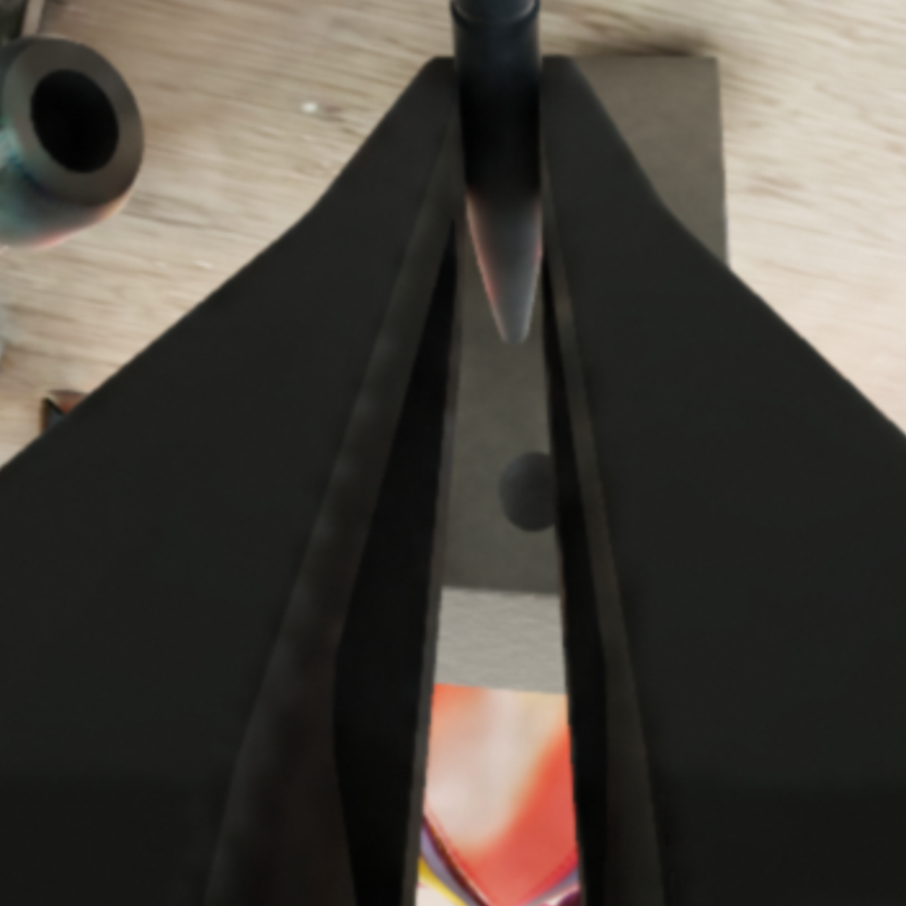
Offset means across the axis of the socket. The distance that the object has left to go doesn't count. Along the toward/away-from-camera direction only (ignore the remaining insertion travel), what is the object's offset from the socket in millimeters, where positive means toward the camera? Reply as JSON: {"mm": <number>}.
{"mm": -3.8}
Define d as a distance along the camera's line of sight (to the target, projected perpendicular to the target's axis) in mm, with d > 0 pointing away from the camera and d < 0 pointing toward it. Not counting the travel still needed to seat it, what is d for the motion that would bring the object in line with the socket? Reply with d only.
-3.8
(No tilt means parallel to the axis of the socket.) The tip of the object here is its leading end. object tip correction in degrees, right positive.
3.8
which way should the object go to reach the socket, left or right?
left
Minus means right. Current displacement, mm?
-1.0 mm
